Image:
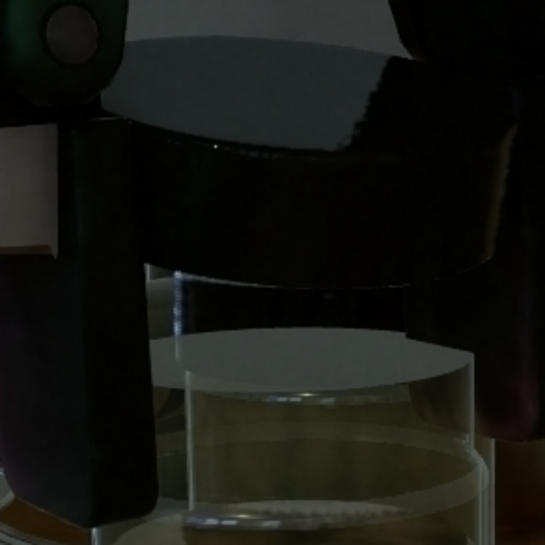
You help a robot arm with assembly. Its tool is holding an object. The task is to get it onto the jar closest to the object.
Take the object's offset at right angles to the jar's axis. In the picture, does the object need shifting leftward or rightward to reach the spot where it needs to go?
It needs shifting rightward.
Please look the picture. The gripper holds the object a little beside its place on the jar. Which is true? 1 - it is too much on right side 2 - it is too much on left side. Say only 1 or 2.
2
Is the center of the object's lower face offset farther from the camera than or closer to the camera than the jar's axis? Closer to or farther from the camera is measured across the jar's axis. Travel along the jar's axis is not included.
Closer
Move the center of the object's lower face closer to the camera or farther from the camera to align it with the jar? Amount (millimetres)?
Farther, 9.8 mm
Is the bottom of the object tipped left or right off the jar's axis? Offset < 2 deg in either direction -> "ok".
Left
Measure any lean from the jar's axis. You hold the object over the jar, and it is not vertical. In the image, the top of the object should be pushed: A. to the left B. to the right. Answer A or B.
A
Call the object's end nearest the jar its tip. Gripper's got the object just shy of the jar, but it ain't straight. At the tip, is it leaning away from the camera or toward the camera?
Away
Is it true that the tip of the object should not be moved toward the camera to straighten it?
No
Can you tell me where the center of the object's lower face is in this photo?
[277, 214]
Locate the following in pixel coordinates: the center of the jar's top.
[286, 355]
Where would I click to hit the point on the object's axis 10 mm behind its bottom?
[286, 113]
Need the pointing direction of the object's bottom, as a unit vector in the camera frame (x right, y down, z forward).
[-0.10, 0.90, 0.43]
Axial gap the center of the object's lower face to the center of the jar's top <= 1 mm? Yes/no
No
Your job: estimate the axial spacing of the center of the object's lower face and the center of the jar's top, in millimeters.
15.6 mm
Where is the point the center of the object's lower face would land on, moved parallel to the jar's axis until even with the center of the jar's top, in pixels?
[280, 371]
